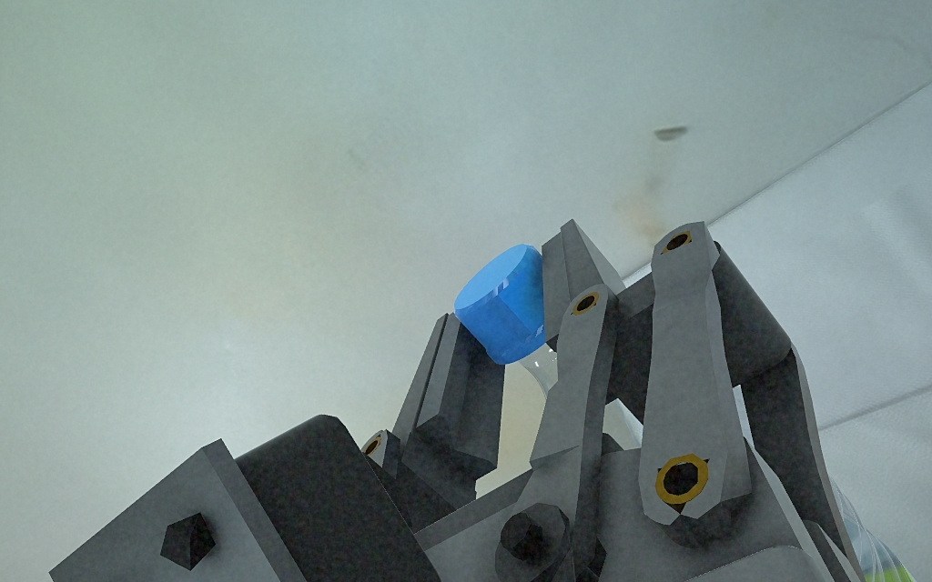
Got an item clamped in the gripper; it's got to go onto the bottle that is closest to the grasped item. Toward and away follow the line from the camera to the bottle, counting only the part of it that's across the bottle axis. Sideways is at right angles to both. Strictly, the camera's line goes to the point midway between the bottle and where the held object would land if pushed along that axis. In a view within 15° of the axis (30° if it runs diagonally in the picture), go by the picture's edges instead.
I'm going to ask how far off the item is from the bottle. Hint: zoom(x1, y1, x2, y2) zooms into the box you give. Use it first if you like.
zoom(420, 220, 620, 420)
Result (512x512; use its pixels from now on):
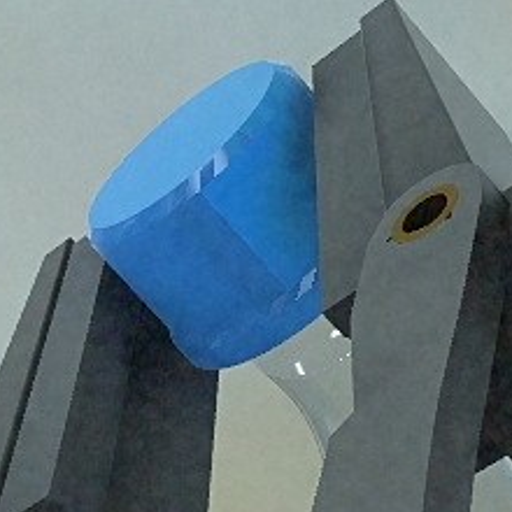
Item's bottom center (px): (291, 269)
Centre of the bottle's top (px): (328, 291)
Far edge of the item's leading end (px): (258, 238)
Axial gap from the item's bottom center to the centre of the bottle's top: 9 mm
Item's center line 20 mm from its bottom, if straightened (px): (182, 161)
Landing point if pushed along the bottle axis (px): (335, 313)

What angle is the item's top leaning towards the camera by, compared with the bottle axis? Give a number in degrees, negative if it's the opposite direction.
-8.3

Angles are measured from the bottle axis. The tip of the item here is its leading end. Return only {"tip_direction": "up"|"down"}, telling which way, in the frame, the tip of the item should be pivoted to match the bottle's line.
{"tip_direction": "up"}

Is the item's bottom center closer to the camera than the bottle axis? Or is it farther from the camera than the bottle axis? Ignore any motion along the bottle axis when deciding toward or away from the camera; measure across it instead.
Closer

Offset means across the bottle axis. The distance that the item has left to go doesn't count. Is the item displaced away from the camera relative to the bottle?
No
